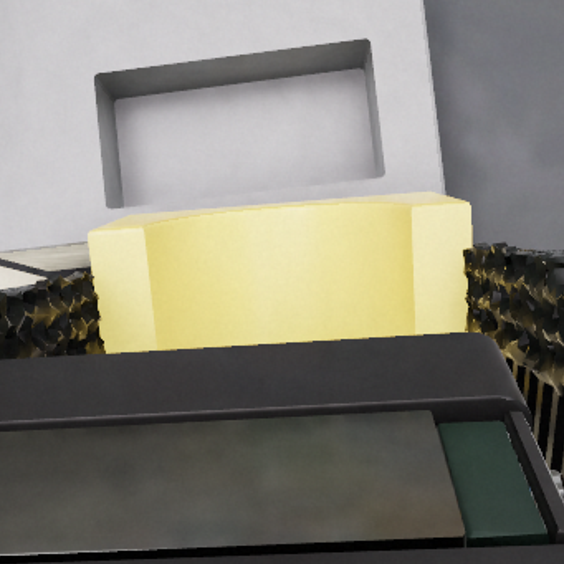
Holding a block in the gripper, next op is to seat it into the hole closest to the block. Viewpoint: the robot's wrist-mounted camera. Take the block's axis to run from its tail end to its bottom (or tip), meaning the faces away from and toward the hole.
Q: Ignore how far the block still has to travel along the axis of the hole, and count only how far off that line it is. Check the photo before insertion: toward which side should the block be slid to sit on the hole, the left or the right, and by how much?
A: The left, 10 mm

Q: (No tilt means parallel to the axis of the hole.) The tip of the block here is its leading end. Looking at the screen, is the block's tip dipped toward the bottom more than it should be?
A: No

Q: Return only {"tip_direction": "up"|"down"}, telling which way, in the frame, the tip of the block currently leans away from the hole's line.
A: {"tip_direction": "up"}

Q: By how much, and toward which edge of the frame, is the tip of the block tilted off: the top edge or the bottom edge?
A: 15° toward the top edge

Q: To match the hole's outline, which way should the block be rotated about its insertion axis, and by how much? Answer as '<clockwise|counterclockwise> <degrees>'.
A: counterclockwise 2

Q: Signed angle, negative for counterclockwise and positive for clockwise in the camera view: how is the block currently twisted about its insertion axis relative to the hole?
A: 2°

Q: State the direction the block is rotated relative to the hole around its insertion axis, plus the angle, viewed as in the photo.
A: clockwise, 2°

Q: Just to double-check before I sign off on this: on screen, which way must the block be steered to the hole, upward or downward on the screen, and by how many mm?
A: Upward, 33 mm

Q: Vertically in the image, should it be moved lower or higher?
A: Higher
